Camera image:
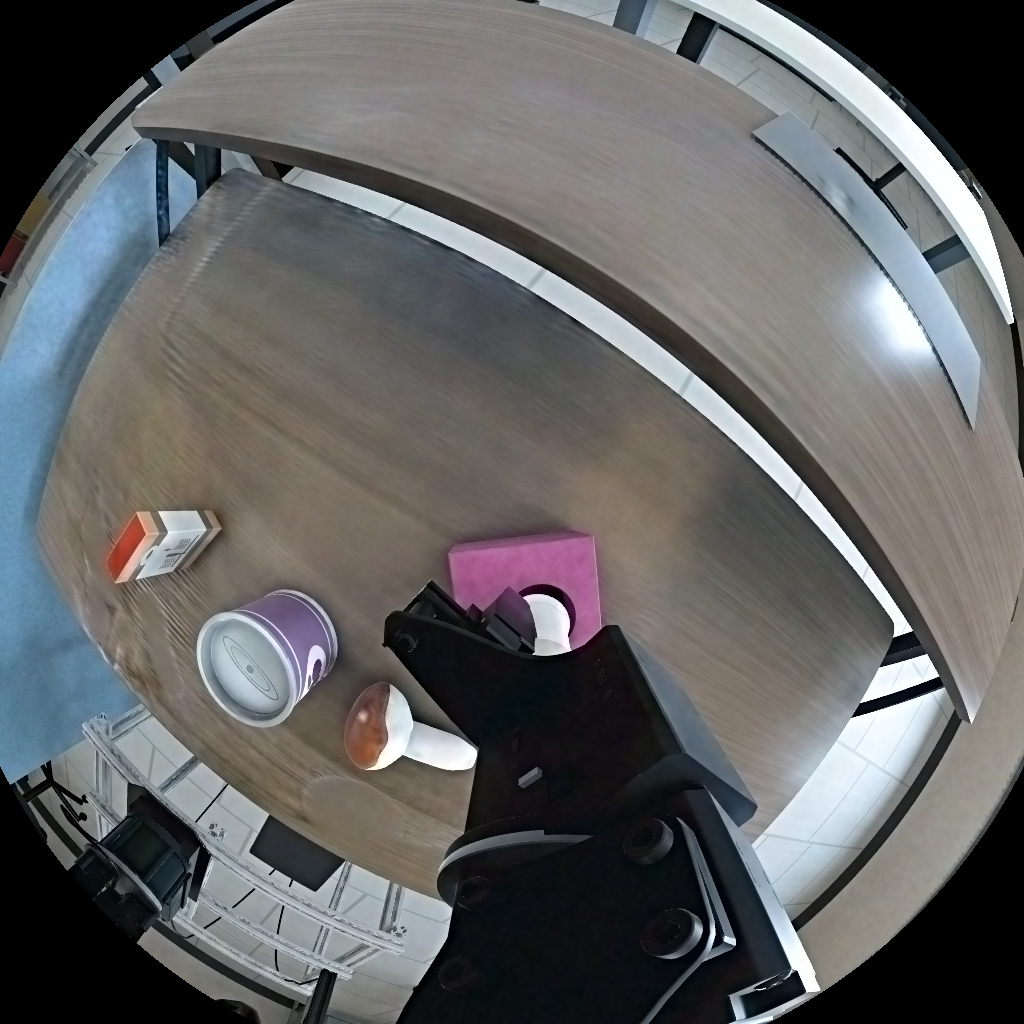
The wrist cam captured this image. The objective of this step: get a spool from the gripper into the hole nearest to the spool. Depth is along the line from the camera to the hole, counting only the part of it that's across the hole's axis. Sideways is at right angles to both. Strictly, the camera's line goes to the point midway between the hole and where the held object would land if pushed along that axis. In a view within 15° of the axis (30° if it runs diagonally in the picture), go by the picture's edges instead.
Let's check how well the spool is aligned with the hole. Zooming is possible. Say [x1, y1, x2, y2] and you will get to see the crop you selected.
[470, 570, 600, 700]
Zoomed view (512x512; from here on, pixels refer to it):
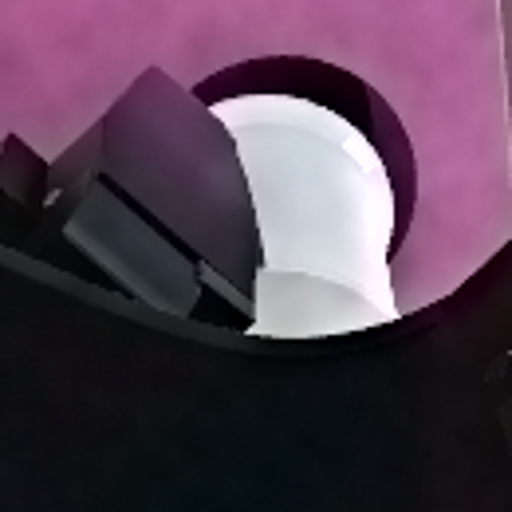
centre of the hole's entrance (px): (279, 192)
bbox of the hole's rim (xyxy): [139, 55, 415, 321]
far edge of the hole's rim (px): (331, 309)
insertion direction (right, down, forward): [-0.06, -0.01, 1.00]
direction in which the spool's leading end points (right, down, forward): [0.06, -0.11, 0.99]
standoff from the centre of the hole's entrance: 2 mm
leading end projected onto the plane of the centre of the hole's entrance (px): (262, 207)
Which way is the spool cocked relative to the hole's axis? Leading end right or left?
right
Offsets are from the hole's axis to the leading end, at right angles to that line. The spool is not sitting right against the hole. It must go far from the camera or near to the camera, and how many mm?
Near to the camera, by 1 mm.
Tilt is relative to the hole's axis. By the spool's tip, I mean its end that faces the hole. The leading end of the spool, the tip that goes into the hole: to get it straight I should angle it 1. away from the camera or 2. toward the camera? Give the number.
1
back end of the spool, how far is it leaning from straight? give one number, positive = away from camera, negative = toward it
+2°
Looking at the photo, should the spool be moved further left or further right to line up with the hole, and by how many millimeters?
Further right, 3 mm
